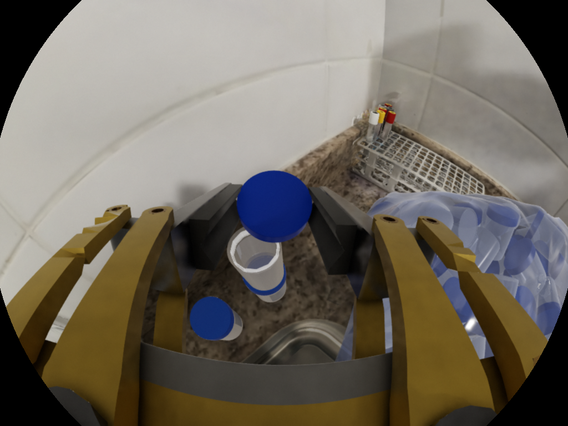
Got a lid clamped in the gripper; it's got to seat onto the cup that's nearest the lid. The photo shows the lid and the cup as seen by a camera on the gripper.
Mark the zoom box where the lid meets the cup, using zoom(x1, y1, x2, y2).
zoom(180, 140, 370, 330)
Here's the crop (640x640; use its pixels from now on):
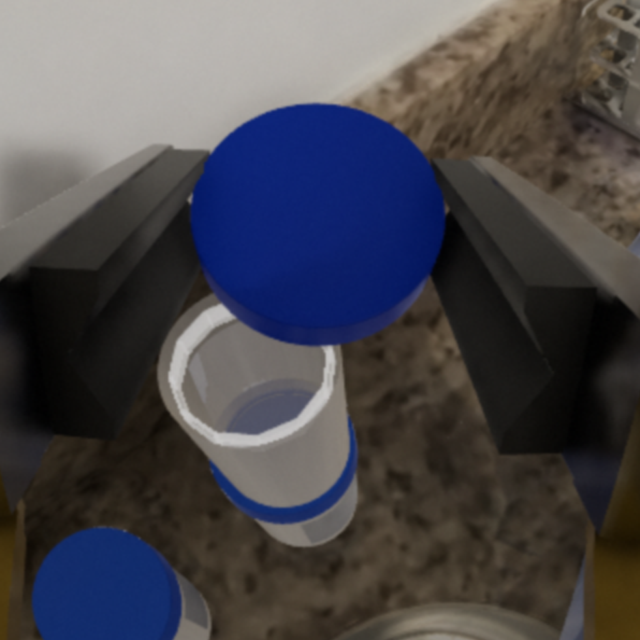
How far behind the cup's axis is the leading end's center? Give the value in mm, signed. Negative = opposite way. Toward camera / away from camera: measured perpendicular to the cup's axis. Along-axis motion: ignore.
0.3
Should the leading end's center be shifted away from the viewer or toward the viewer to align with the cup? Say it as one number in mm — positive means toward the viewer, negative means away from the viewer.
0.3
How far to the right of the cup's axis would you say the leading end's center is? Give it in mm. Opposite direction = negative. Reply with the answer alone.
21.3
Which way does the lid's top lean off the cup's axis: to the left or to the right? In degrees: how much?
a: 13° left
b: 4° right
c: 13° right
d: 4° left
b
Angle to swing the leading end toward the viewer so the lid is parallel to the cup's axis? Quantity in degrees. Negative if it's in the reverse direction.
15
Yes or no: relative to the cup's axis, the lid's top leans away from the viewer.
no
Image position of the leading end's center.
(316,230)
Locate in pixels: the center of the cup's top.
(249,363)
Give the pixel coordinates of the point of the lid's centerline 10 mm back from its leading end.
(318,205)
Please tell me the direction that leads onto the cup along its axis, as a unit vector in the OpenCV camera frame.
[0.08, 0.62, 0.78]
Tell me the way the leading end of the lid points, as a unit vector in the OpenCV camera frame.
[-0.07, 0.43, 0.90]
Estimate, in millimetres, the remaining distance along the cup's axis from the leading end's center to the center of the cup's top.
39.5 mm
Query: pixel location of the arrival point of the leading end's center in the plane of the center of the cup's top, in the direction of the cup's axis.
(336,337)
